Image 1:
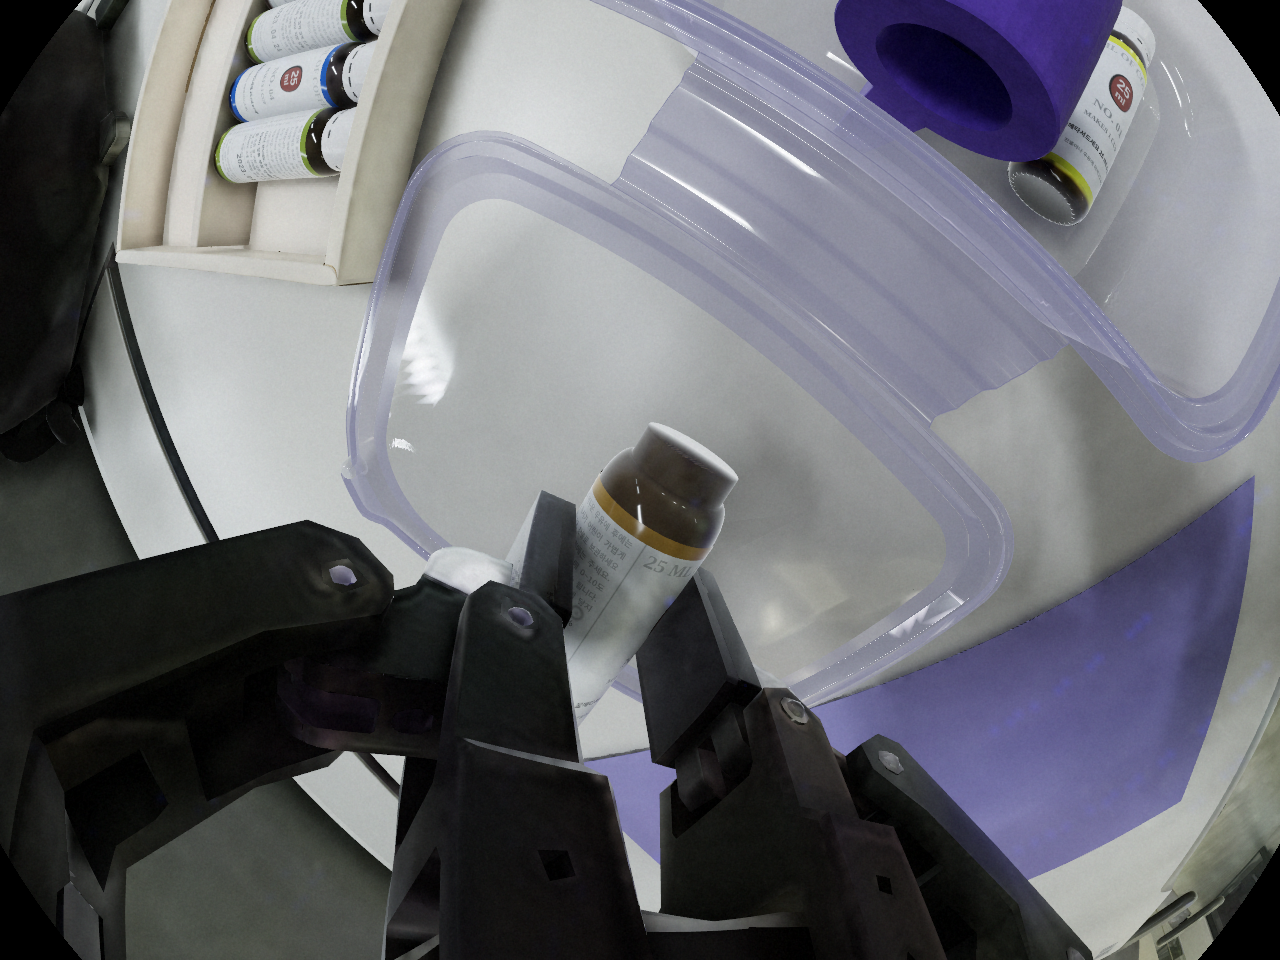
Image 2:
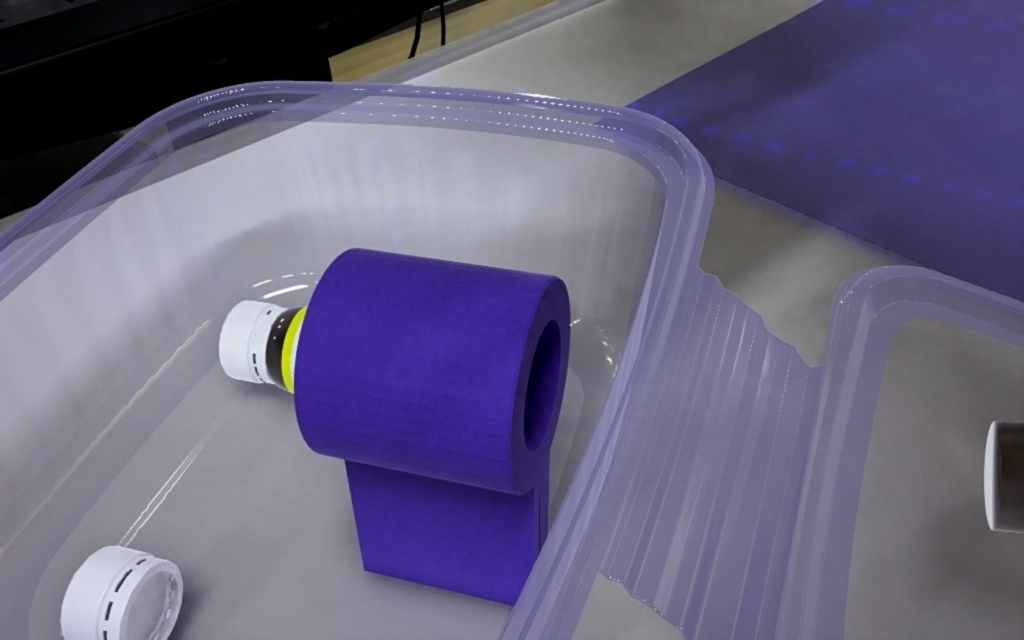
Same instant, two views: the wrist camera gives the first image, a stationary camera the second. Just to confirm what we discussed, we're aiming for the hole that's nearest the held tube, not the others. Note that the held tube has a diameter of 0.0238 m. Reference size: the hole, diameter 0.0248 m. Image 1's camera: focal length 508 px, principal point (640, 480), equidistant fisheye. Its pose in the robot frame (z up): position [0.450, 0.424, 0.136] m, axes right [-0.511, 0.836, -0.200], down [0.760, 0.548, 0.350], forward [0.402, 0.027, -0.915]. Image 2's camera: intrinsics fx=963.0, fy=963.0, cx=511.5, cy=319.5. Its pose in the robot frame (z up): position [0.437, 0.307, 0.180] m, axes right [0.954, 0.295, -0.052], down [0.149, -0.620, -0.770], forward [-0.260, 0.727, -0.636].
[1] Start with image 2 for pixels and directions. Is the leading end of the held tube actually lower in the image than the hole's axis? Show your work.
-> Leading end at (993, 475), hole at (543, 385)
Gap along the axis ≈ 77.3 mm
Pushed straight in, it lands at (544, 396)
Its miss has a component of 9.8 px toward the bottom of the picture
Scale that way ≈ 5.4 px/mm
Offset = 9.8 / 5.4 = 1.8 mm
Answer: yes
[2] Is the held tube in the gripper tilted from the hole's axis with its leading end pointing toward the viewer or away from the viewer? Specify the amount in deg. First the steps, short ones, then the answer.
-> If it were straight, the held tube would be seen about 102° from end-on
It's seen about 99° from end-on
Its back end leans 102 - 99 = 3° toward the viewer, so its leading end points away from the viewer
Answer: 3 degrees away
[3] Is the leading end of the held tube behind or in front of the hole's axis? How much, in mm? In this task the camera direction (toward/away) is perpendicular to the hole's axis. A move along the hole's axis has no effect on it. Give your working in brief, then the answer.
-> Image 2: leading end at (993, 475), hole at (543, 385)
Image 1: leading end at (693, 451), hole at (943, 79)
Let g be the gap along the axis, d the offset away from image 2's camera, and s the offset downward in image 2
s ≈ 1.8 mm
In image 2 it looks 76.0 mm out along the axis: 0.98 g + 0.22 d = 76.0
In image 1 it looks 0.3 mm across the axis (right is positive): 0.64 d - 0.77 s = 0.3
Solving: g = 77.0 mm, d = 2.6 mm
Answer: 2.6 mm behind
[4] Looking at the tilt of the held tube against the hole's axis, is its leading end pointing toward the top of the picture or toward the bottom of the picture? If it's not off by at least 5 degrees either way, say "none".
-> down
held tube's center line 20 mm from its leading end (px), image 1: (635, 542)
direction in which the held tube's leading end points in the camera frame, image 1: [0.50, -0.81, -0.30]
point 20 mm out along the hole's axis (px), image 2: (650, 404)
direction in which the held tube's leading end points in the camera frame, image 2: [-0.95, -0.04, 0.30]
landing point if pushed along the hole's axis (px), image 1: (939, 88)
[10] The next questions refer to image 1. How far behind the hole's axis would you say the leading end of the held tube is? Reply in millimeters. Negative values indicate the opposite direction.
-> 3.2
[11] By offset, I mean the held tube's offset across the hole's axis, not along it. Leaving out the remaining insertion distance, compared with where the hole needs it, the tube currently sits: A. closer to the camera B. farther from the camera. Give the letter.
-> B
